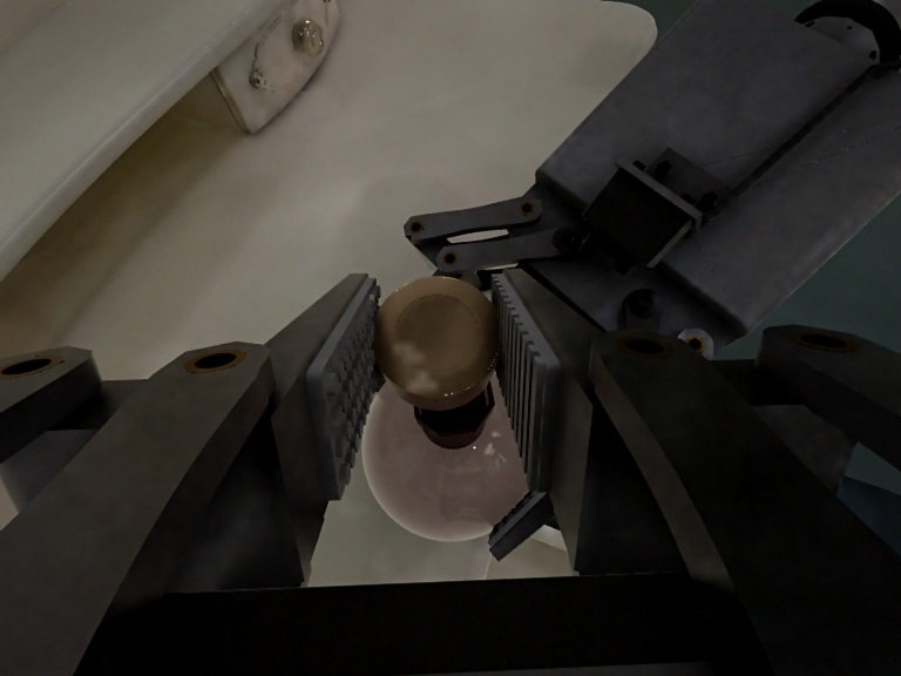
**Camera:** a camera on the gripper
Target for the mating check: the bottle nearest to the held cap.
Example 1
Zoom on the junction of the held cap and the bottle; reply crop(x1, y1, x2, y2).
crop(330, 250, 550, 470)
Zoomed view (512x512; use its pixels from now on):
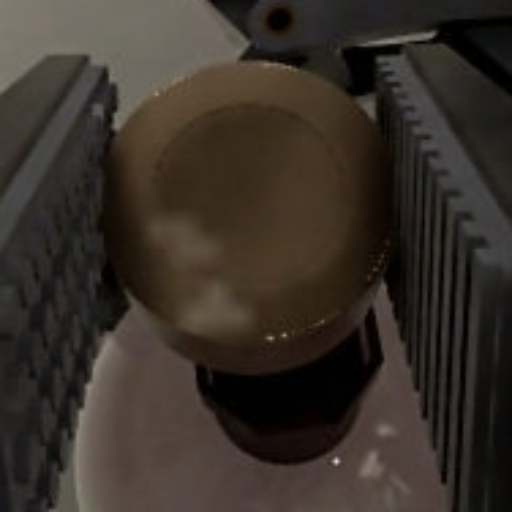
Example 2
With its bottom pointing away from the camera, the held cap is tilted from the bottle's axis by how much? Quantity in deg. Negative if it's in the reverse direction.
2
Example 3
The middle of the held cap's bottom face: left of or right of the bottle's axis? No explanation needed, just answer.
left
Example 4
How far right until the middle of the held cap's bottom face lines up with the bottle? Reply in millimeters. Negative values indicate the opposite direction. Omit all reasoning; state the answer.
3.1
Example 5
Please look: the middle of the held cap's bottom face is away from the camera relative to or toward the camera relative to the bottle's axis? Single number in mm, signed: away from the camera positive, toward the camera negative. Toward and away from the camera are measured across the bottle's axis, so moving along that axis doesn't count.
6.8
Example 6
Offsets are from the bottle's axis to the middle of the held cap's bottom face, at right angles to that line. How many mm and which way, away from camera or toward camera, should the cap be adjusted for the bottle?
6.8 mm toward the camera.
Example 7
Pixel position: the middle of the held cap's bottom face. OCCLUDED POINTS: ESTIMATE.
(252, 242)
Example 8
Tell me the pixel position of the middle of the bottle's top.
(286, 336)
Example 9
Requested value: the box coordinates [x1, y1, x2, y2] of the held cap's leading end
[118, 120, 386, 376]
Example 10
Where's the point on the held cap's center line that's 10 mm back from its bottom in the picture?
(249, 209)
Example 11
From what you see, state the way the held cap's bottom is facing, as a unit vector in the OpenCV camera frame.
[0.00, 0.36, 0.93]
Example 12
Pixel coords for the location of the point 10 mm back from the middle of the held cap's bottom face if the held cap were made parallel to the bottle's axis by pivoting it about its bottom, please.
(249, 206)
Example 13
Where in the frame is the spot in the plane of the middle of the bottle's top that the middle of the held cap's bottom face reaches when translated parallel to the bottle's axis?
(257, 284)
